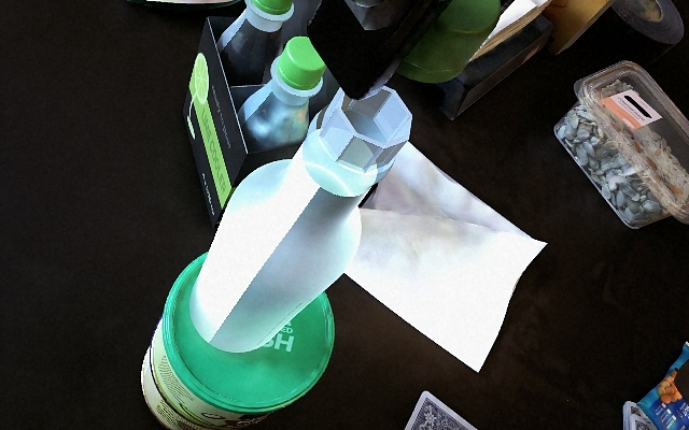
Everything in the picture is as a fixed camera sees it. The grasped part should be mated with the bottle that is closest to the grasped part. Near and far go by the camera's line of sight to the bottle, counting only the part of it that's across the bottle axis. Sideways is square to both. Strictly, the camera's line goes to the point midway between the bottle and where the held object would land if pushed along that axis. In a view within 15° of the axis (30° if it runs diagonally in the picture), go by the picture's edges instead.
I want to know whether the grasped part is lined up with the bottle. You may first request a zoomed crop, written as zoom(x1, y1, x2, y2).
zoom(290, 0, 500, 210)
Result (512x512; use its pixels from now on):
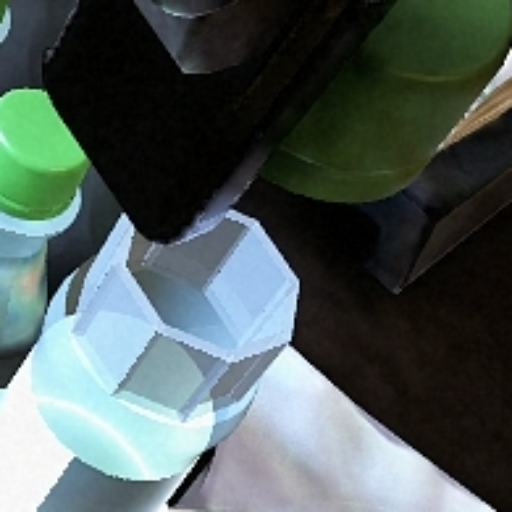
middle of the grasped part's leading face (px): (305,88)
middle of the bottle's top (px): (208,273)
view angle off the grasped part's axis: 51 deg
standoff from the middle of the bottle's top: 20.9 mm
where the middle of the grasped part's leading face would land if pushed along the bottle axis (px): (212,224)

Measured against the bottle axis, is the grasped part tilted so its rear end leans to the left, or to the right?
left

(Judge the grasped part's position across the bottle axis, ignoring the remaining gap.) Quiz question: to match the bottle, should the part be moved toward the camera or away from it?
Toward it

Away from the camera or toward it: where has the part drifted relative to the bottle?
Away from it

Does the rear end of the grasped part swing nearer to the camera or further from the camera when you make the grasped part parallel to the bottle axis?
further
